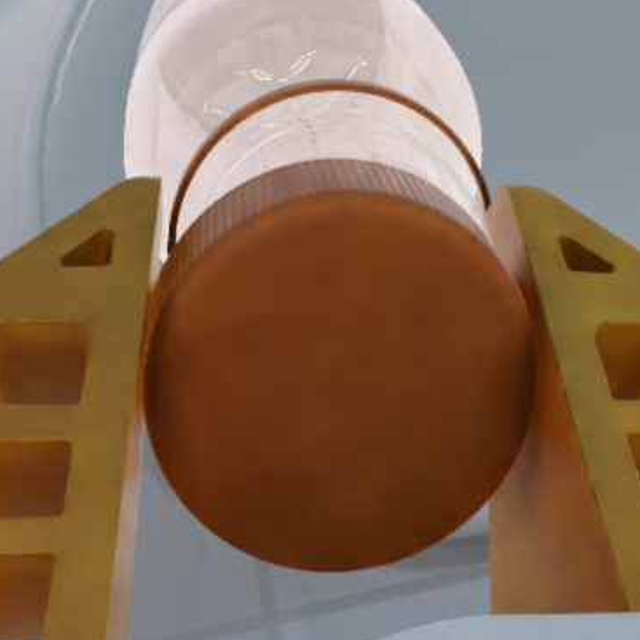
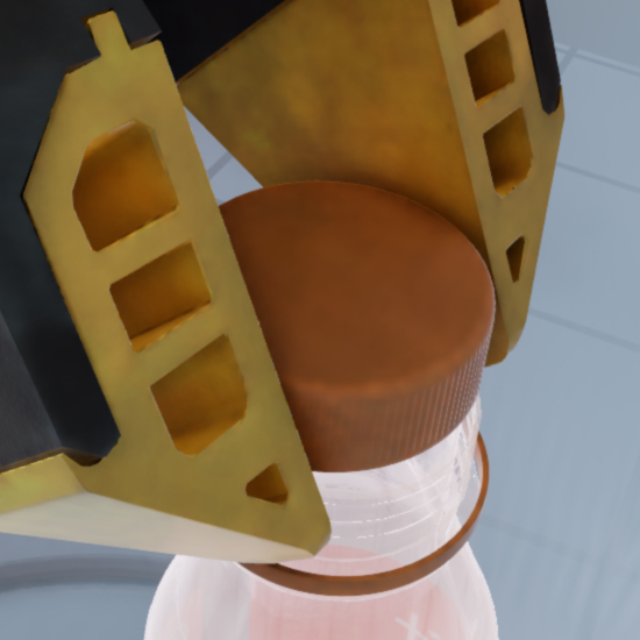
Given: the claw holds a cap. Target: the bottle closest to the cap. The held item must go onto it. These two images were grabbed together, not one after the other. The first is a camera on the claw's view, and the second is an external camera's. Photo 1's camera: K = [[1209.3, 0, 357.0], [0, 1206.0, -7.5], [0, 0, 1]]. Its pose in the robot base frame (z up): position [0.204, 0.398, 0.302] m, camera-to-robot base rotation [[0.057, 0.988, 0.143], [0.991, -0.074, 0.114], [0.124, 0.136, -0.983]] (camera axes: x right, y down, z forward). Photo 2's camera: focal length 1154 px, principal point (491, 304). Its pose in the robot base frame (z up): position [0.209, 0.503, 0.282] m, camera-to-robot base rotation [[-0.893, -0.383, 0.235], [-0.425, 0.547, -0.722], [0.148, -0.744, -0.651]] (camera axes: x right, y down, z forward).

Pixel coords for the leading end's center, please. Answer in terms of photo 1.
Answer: (331, 337)
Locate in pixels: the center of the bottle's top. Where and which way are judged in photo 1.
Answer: (345, 282)
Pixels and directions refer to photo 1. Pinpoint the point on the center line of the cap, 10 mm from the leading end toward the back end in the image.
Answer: (342, 375)
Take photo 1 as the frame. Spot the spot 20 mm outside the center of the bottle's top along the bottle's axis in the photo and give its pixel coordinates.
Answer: (369, 359)
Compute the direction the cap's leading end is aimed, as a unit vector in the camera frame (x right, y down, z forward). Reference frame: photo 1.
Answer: [-0.13, -0.11, 0.99]
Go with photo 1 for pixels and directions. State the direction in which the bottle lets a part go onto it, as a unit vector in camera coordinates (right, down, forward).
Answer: [-0.12, -0.14, 0.98]
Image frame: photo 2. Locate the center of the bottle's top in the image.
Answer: (349, 394)
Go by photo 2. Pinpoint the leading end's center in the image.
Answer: (328, 351)
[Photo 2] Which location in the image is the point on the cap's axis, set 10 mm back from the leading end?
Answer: (334, 294)
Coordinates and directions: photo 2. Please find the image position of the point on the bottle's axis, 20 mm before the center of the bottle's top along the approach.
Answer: (361, 277)
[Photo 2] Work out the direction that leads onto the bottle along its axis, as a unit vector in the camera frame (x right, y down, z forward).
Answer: [-0.15, 0.74, 0.65]
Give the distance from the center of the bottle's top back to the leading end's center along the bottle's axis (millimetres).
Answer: 3.4
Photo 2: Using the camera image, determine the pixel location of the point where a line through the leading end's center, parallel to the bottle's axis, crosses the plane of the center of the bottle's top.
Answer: (327, 369)
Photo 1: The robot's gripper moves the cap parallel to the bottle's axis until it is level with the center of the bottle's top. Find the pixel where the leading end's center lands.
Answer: (328, 324)
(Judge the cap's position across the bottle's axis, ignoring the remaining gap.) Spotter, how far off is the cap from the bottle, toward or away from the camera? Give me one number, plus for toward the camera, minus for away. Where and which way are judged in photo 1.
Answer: -4.3 mm
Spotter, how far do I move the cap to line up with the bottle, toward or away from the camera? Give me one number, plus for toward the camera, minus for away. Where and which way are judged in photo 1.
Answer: +4.3 mm
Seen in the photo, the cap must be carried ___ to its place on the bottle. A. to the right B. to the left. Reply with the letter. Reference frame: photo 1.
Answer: A
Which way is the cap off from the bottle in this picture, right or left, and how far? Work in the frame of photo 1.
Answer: Left, 3.1 mm
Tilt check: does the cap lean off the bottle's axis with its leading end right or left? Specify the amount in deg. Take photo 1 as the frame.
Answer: 0.5 degrees left
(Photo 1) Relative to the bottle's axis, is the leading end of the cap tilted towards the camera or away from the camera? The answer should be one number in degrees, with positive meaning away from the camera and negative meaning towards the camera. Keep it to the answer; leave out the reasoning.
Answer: 1.4
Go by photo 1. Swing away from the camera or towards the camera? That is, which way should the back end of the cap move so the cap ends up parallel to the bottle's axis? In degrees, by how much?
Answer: 1.4 degrees away
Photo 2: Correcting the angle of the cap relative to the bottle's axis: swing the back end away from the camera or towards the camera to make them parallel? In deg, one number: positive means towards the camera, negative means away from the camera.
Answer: -0.9
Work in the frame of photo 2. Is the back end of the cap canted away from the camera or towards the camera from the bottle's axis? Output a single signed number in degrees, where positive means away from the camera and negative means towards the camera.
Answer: -0.9
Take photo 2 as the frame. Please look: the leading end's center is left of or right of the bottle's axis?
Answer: left
